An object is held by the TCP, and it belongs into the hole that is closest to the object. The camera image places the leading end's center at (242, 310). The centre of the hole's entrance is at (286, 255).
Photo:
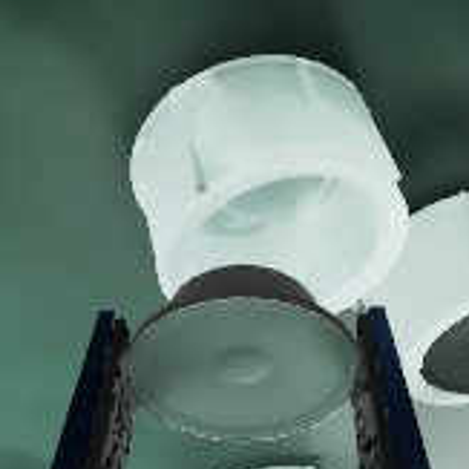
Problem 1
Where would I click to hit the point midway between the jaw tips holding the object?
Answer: (242, 359)
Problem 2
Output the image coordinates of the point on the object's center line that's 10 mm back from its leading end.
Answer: (242, 343)
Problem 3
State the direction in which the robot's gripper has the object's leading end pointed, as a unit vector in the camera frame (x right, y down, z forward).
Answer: [0.05, -0.68, 0.74]
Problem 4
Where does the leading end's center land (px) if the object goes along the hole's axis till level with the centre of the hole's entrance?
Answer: (232, 272)
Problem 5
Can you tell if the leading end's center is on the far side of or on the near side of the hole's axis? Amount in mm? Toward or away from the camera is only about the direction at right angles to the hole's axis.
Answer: 0 mm
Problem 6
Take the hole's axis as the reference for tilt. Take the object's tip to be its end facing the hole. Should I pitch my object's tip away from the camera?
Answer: No.
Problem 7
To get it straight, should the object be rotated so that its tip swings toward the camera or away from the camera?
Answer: Toward the camera
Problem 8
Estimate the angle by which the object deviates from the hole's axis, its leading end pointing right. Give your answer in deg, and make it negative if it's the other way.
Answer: 10.8
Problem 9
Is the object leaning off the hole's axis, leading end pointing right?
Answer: Yes
